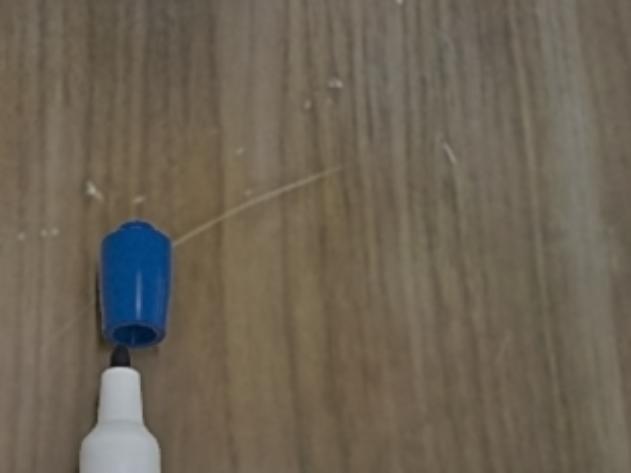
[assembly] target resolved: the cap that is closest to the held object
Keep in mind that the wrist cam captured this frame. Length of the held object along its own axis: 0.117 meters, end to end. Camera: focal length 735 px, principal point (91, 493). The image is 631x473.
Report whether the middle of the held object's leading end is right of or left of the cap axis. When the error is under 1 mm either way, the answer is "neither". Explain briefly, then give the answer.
Leading end at (118, 341), cap at (134, 335)
Gap along the axis ≈ 2.9 mm
Pushed straight in, it lands at (118, 330)
Its miss has a component of 15.8 px left
Scale that way ≈ 4.17 px/mm
Offset = 15.8 / 4.17 = 3.8 mm
=> left
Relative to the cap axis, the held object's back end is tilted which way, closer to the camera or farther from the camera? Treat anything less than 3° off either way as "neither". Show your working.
Leading end at (118, 341)
20 mm back along its center line: (117, 421)
If it were straight, that would be at (116, 421)
The difference has a component of 0.6 px closer to the camera
At about 1.42 px/mm, that's 0.6 / 1.42 = 0.4 mm
Its back end leans asin(0.4 / 20) = 1° that way, so its leading end points farther from the camera
=> neither
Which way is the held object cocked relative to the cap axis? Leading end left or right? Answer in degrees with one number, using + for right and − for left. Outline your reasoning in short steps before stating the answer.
Leading end at (118, 341)
20 mm back along its center line: (117, 421)
If it were straight, that would be at (116, 421)
The difference has a component of 1.1 px right
At about 4.33 px/mm, that's 1.1 / 4.33 = 0.3 mm
Its back end leans asin(0.3 / 20) = 1° that way, so its leading end points left
=> -1
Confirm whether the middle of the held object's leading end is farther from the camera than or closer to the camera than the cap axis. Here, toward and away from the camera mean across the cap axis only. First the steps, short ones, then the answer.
Leading end at (118, 341), cap at (134, 335)
Gap along the axis ≈ 2.9 mm
Pushed straight in, it lands at (118, 330)
Its miss has a component of 4.9 px closer to the camera
Scale that way ≈ 1.86 px/mm
Offset = 4.9 / 1.86 = 2.6 mm
=> closer
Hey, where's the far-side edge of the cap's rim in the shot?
(134, 345)
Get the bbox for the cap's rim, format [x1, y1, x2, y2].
[112, 325, 156, 345]
